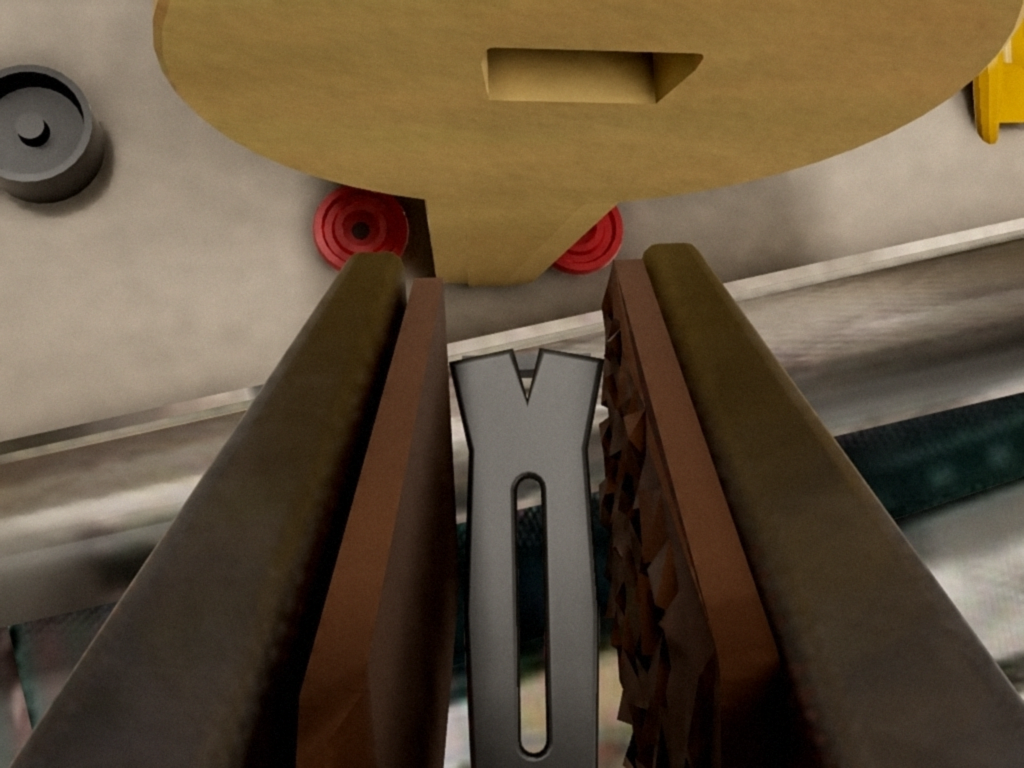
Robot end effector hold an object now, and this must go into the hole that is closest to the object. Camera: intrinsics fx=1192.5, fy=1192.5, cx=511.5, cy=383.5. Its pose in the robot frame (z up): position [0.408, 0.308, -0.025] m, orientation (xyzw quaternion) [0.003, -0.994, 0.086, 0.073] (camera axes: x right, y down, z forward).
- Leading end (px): (526, 353)
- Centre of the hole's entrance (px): (584, 77)
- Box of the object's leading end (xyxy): [449, 345, 603, 361]
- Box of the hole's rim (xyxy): [481, 47, 700, 103]
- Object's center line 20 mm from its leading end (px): (531, 613)
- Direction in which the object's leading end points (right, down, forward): [-0.02, -0.97, 0.22]
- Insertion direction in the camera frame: [-0.04, -0.99, 0.17]
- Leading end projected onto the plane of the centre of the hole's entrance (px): (515, 67)
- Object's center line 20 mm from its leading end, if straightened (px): (536, 613)
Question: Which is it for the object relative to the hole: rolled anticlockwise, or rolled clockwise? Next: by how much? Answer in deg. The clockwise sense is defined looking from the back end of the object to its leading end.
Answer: 9.0 deg anticlockwise
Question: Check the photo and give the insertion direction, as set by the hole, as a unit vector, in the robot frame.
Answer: [0.03, -1.00, 0.00]
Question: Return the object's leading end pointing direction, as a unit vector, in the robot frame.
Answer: [0.00, -1.00, -0.05]
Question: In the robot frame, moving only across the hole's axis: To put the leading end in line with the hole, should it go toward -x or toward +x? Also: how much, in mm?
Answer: 6.1 mm -x
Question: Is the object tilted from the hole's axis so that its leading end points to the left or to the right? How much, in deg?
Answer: 1.0 deg right
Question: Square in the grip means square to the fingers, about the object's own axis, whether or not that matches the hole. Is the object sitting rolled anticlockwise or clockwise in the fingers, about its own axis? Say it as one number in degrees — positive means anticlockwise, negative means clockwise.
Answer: -0.2
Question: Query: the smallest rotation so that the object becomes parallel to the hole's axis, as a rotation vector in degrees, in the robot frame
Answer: [-3, 0, 2]
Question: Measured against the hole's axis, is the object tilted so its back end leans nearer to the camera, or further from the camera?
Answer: Nearer
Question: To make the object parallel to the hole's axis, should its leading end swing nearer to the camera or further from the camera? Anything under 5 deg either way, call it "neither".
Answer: neither
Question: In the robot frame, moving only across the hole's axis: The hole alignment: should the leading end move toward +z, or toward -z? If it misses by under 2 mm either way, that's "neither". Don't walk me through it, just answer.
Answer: neither
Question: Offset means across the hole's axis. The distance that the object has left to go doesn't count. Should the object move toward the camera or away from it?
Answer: away
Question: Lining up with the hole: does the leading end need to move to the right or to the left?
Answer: Right
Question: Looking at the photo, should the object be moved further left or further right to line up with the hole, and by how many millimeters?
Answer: Further right, 5.7 mm
